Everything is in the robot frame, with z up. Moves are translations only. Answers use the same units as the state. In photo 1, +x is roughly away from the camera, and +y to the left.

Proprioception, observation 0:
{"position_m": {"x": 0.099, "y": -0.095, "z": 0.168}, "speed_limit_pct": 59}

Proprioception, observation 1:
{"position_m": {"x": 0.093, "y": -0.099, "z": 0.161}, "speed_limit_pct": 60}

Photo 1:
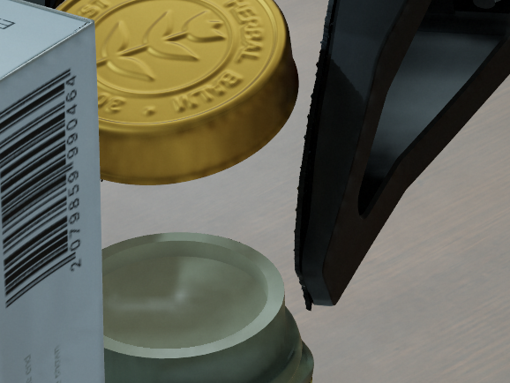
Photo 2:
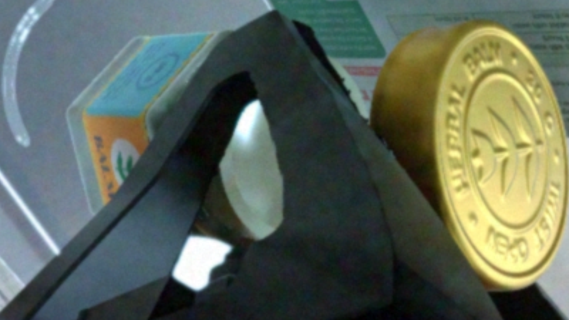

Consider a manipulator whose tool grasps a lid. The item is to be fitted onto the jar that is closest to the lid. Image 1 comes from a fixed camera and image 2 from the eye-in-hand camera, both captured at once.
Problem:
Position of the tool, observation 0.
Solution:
{"x": 0.099, "y": -0.095, "z": 0.168}
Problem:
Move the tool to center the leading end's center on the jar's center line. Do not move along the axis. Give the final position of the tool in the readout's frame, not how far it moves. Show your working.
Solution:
Now at {"x": 0.093, "y": -0.099, "z": 0.161}
Move by {"x": 0.000, "y": 0.001, "z": 0.000}
x: 0.093 + 0.000 = 0.093
y: -0.099 + 0.001 = -0.098
z: 0.161 + 0.000 = 0.161
Answer: {"x": 0.093, "y": -0.098, "z": 0.161}
